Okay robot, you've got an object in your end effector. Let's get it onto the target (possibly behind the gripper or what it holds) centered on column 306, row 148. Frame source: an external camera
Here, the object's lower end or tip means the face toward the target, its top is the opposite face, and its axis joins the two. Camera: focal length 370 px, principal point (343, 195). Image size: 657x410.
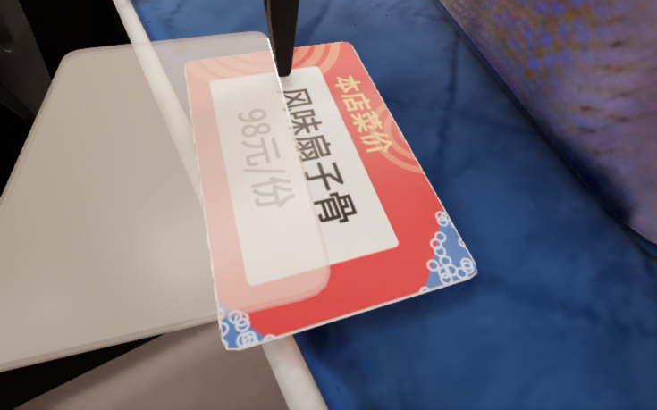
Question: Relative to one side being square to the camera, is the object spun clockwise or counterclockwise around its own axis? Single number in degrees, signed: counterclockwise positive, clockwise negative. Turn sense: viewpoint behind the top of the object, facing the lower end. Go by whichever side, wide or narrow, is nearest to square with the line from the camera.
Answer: -17
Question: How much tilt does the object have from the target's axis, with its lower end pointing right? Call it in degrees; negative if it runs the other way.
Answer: +1
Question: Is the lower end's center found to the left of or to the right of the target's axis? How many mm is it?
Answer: left, 32.7 mm
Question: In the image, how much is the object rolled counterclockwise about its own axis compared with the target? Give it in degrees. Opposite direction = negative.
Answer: -4
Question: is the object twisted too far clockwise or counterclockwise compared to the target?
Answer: clockwise
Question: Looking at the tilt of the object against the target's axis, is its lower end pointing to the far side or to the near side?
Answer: near side
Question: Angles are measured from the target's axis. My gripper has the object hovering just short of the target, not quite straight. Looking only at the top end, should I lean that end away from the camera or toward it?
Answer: Toward the camera.
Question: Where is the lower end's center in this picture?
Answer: (164, 141)
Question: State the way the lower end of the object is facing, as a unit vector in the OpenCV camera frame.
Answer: [-0.01, 0.65, 0.76]
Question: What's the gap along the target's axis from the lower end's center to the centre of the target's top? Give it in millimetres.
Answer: 5.6 mm
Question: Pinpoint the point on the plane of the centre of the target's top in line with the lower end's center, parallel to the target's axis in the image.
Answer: (171, 157)
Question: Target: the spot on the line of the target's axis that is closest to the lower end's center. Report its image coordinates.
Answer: (305, 133)
